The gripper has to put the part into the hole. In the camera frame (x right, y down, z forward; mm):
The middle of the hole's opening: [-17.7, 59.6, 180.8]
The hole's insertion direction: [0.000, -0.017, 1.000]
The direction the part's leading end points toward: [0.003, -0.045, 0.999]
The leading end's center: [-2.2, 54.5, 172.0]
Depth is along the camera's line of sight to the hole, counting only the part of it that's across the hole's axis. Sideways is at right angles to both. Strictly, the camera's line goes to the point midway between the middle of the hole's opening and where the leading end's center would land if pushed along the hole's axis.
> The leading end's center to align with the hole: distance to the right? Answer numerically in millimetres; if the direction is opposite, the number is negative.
-14.4

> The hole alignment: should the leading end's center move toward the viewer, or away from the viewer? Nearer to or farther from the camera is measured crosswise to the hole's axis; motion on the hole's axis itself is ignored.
Away

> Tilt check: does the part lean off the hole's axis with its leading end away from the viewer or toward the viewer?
Toward
